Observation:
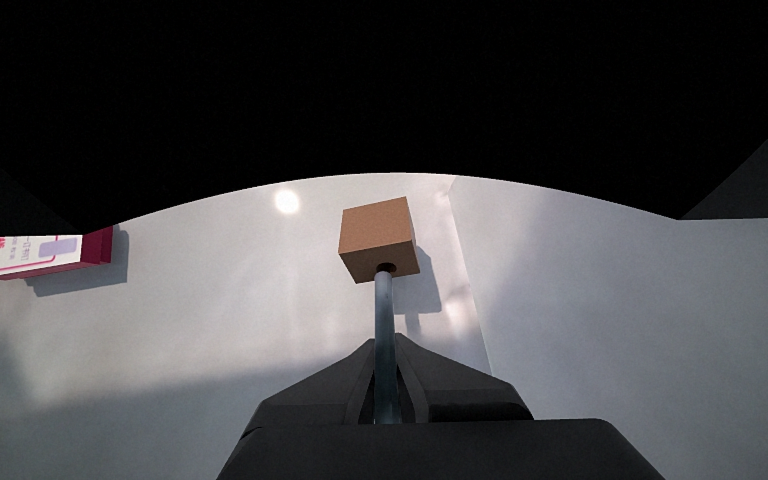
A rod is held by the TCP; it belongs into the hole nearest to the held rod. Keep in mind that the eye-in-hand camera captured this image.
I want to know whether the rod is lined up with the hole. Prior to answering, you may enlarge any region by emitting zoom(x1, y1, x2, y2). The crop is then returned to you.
zoom(330, 240, 430, 340)
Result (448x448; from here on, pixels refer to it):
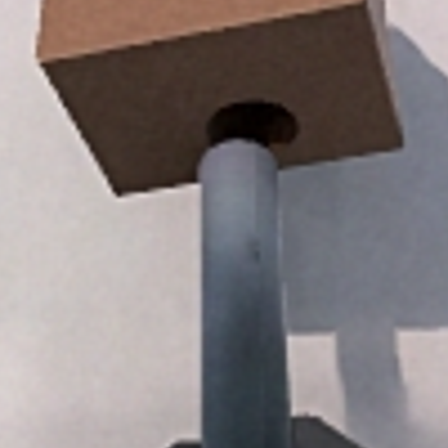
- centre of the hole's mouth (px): (252, 129)
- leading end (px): (238, 161)
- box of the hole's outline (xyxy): [205, 100, 298, 157]
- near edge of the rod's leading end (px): (237, 136)
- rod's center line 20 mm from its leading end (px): (241, 294)
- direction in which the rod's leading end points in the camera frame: [-0.02, -0.71, 0.71]
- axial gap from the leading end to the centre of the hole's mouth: 1.2 mm
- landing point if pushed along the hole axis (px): (238, 154)

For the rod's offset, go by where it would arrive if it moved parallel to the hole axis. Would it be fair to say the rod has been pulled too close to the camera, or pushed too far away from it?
pushed

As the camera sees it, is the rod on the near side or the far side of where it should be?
the far side

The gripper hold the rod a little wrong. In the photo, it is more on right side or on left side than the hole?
Left side

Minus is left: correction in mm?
1.9 mm

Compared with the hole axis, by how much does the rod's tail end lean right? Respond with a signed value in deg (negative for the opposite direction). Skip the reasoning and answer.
0

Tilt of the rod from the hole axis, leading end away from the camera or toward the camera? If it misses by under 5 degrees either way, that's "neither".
neither

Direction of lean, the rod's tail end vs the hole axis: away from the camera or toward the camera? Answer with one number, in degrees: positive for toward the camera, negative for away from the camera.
2
